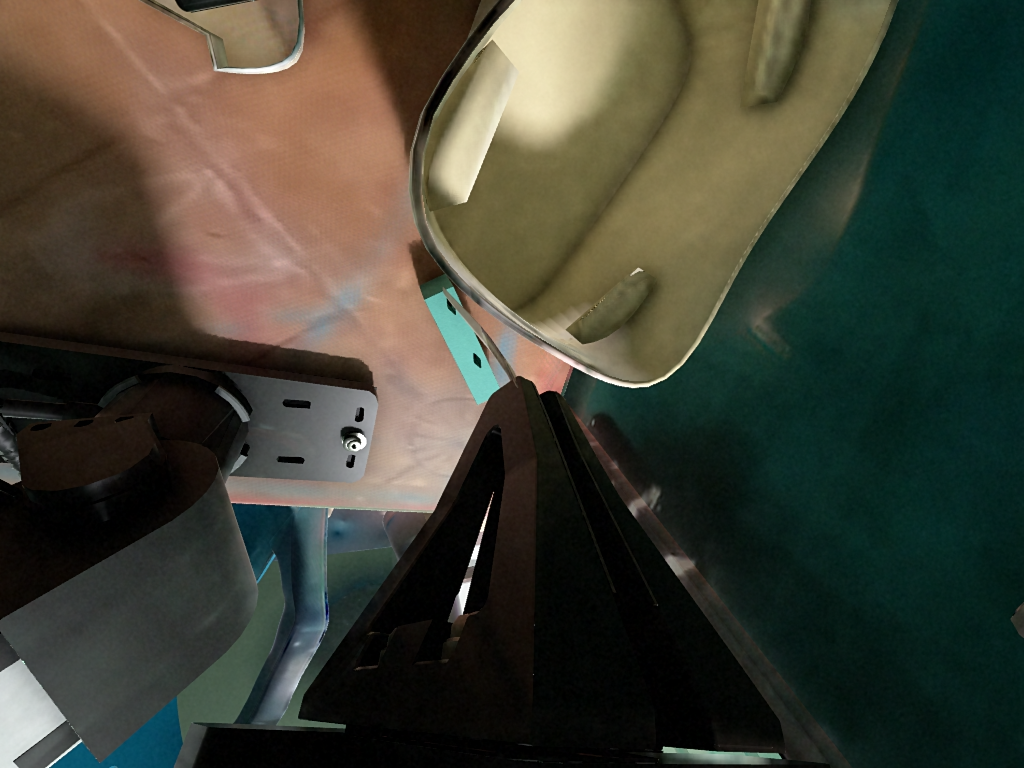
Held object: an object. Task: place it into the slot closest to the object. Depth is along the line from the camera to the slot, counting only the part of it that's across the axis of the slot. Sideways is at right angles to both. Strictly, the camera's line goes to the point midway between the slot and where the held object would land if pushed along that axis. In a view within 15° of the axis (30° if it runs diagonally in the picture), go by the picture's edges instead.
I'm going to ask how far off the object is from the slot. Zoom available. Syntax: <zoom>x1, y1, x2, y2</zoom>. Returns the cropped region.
<zoom>380, 240, 480, 340</zoom>
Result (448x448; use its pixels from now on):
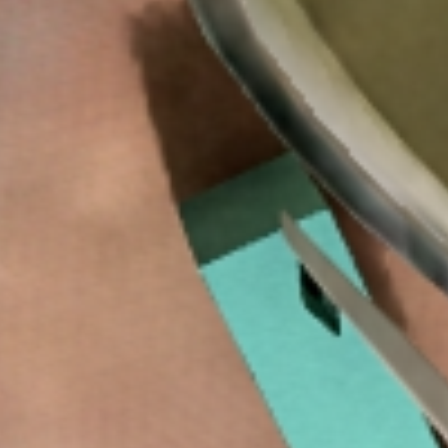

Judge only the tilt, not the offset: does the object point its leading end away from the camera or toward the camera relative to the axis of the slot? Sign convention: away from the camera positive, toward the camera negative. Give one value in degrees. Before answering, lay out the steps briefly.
If it were straight, the object would be seen about 16° from end-on
It's seen about 13° from end-on
Its rear end leans 16 - 13 = 3° toward the camera, so its leading end points away from the camera
Answer: 3

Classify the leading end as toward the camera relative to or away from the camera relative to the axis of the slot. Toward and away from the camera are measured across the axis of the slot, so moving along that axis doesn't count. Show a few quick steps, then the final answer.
Leading end at [291, 234], slot at [319, 296]
Gap along the axis ≈ 4.1 mm
Pushed straight in, it lands at [286, 225]
Its miss has a component of 77.7 px toward the camera
Scale that way ≈ 8.0 px/mm
Offset = 77.7 / 8.0 = 9.7 mm
Answer: toward

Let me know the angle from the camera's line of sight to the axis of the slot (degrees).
18 degrees

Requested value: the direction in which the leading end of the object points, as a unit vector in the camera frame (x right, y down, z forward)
[-0.28, -0.37, 0.89]

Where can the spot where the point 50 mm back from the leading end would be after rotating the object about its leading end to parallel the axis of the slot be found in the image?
[362, 366]
